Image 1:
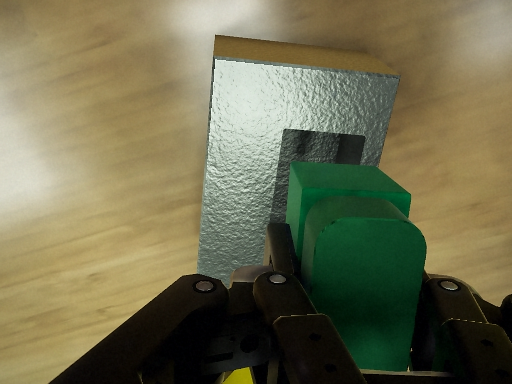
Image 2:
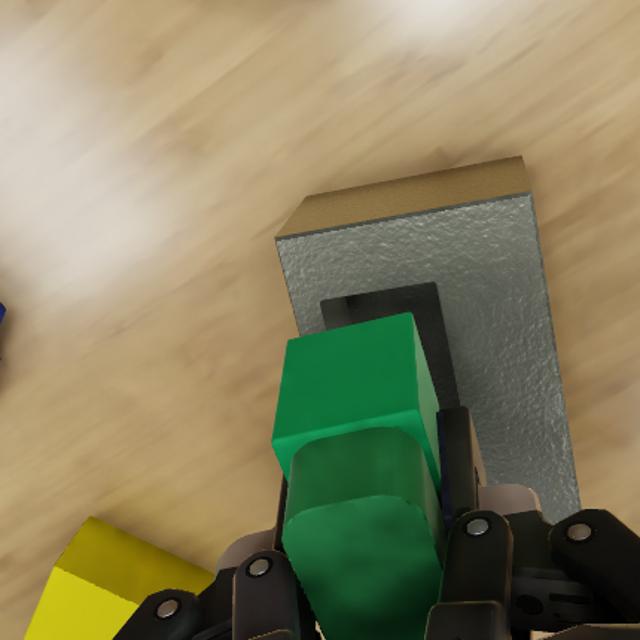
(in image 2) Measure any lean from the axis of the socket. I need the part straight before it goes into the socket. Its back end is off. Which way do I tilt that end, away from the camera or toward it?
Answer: Toward the camera.
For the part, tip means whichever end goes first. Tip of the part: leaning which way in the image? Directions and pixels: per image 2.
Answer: Left
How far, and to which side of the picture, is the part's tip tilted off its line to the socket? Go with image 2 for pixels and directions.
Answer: 7° to the left
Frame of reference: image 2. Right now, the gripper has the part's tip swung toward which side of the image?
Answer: Left
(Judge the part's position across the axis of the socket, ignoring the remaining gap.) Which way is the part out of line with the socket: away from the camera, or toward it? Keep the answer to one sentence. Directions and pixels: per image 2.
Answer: It is out of line toward the camera.
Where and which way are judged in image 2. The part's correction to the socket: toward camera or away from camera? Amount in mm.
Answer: Away from camera, 3 mm.
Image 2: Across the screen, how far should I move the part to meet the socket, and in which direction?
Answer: 3 mm to the right
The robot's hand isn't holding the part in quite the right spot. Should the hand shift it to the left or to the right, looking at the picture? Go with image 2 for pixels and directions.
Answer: It should shift it to the right.
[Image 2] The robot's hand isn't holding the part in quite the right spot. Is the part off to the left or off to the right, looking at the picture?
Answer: It's off to the left.
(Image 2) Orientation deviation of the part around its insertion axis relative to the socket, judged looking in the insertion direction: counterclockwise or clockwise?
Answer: counterclockwise
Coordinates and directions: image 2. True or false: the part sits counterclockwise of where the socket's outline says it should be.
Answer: True.
